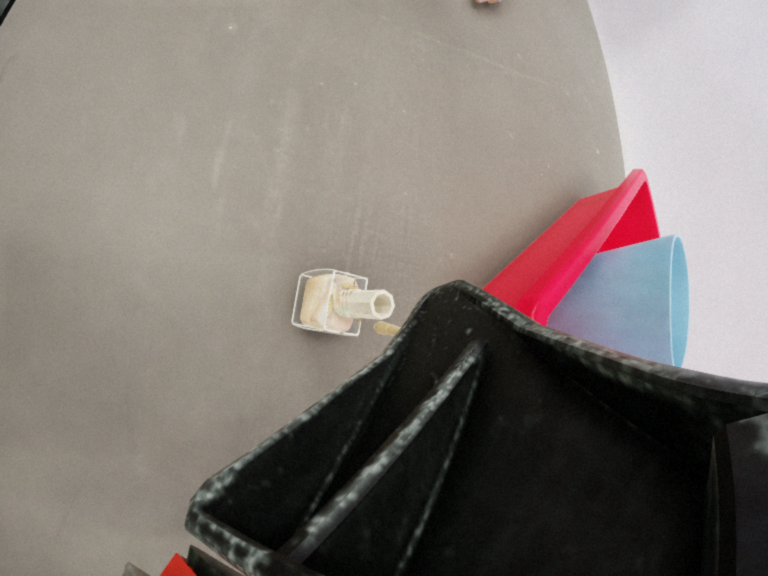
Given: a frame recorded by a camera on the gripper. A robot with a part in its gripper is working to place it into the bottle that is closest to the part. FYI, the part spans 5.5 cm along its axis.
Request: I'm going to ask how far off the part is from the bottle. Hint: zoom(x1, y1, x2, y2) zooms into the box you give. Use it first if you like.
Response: zoom(320, 270, 430, 380)
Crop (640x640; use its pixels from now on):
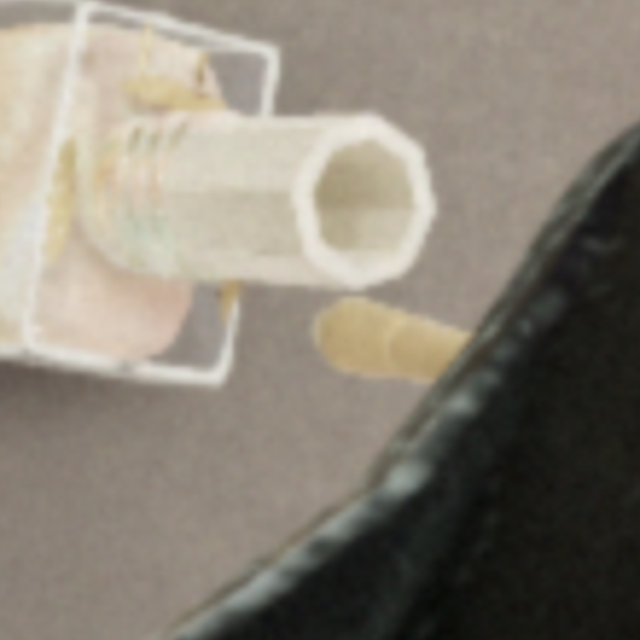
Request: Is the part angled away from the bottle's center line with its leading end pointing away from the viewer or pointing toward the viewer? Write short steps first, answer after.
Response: If it were straight, the part would be seen about 35° from end-on
It's seen about 30° from end-on
Its tail end leans 35 - 30 = 5° toward the viewer, so its leading end points away from the viewer
Answer: away
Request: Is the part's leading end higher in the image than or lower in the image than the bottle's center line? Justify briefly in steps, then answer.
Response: Leading end at [325, 329], bottle at [364, 202]
Gap along the axis ≈ 3.5 mm
Pushed straight in, it lands at [294, 325]
Its miss has a component of 127.8 px toward the bottom of the picture
Scale that way ≈ 15.88 px/mm
Offset = 127.8 / 15.88 = 8.0 mm
Answer: lower
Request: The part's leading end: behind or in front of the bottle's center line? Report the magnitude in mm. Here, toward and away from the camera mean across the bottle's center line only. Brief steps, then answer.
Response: Leading end at [325, 329], bottle at [364, 202]
Gap along the axis ≈ 3.5 mm
Pushed straight in, it lands at [294, 325]
Its miss has a component of 61.6 px toward the viewer
Scale that way ≈ 13.06 px/mm
Offset = 61.6 / 13.06 = 4.7 mm
Answer: in front, 4.7 mm
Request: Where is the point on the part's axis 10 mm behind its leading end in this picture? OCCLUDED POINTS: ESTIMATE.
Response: [412, 348]
